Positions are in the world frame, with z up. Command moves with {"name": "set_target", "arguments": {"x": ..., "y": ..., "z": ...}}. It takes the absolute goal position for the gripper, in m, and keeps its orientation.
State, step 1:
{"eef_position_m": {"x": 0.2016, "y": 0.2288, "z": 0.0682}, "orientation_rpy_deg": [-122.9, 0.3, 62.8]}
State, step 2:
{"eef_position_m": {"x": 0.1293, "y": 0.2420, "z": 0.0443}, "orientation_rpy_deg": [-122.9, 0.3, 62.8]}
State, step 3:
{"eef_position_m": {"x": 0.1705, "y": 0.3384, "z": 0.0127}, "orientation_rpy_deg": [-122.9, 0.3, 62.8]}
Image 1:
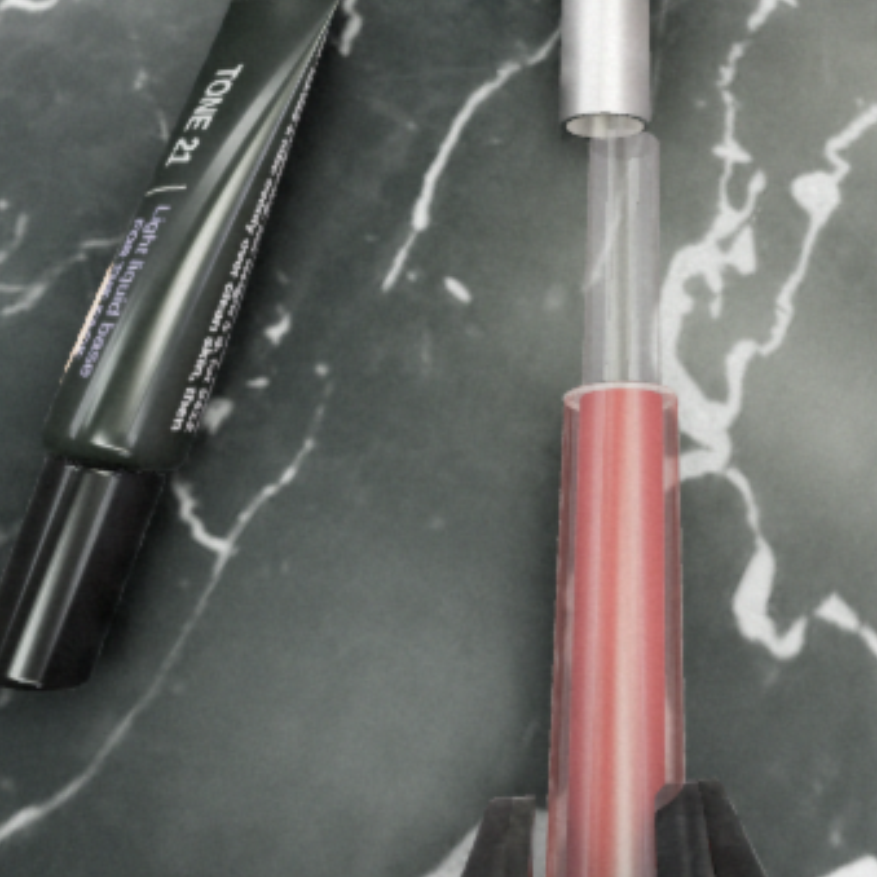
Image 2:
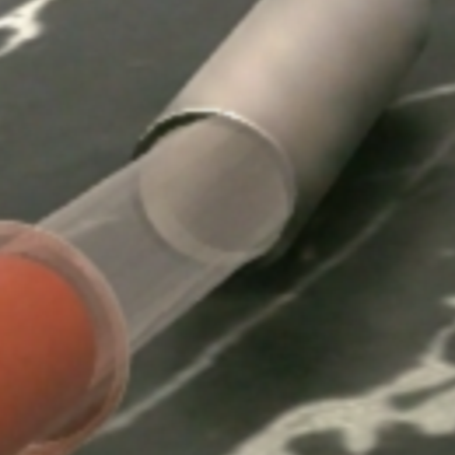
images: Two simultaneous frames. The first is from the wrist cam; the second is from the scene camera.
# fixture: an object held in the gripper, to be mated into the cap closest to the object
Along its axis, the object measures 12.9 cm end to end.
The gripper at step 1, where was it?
{"x": 0.2016, "y": 0.2288, "z": 0.0682}
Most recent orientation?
[-122.9, 0.3, 62.8]
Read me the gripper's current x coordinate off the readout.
0.1705 m
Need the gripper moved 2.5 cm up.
{"name": "set_target", "arguments": {"x": 0.1705, "y": 0.3384, "z": 0.0377}}
